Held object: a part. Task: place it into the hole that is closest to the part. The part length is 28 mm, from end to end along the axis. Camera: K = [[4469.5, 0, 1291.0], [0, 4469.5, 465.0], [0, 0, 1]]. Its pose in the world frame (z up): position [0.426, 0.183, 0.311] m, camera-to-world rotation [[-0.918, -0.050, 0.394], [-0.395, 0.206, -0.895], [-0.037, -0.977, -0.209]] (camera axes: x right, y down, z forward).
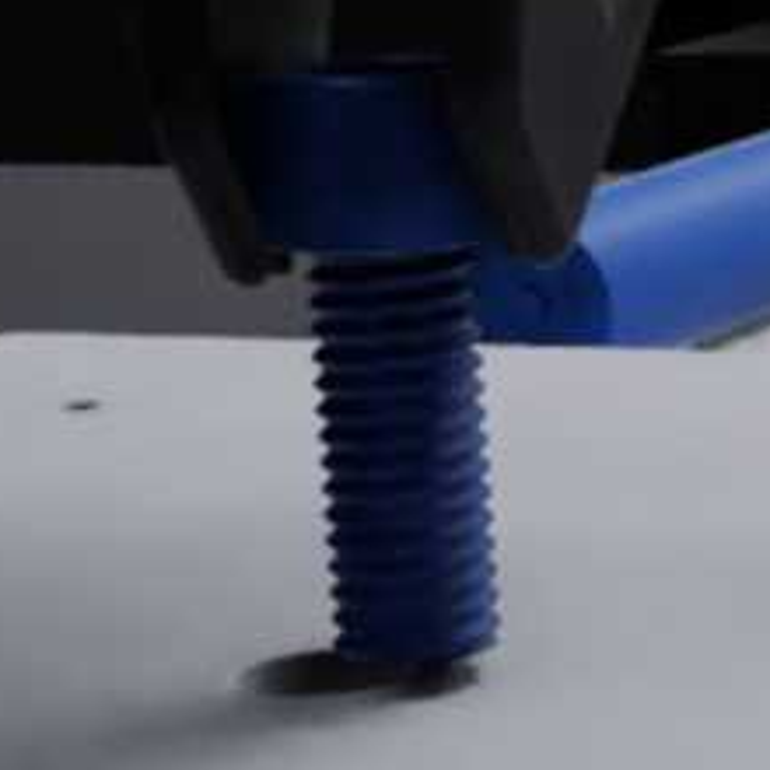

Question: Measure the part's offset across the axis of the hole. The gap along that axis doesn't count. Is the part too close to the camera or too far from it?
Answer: Too close
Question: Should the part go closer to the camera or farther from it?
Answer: Farther
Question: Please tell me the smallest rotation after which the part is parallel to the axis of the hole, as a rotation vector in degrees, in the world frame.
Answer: [-1, 0, 0]
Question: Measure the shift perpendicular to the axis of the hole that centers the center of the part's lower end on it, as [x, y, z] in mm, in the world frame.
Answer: [5.4, 0.3, 0.0]
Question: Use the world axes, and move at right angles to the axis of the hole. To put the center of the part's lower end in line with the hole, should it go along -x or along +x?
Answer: +x
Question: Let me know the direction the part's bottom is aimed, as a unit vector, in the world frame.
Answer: [0.00, 0.01, -1.00]
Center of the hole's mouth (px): [325, 670]
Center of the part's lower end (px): [418, 646]
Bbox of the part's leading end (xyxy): [333, 626, 502, 666]
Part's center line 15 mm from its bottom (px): [396, 343]
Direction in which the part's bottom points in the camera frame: [0.03, 0.98, 0.20]
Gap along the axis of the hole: 1.5 mm
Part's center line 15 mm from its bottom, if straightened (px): [393, 344]
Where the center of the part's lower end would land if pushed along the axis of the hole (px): [420, 676]
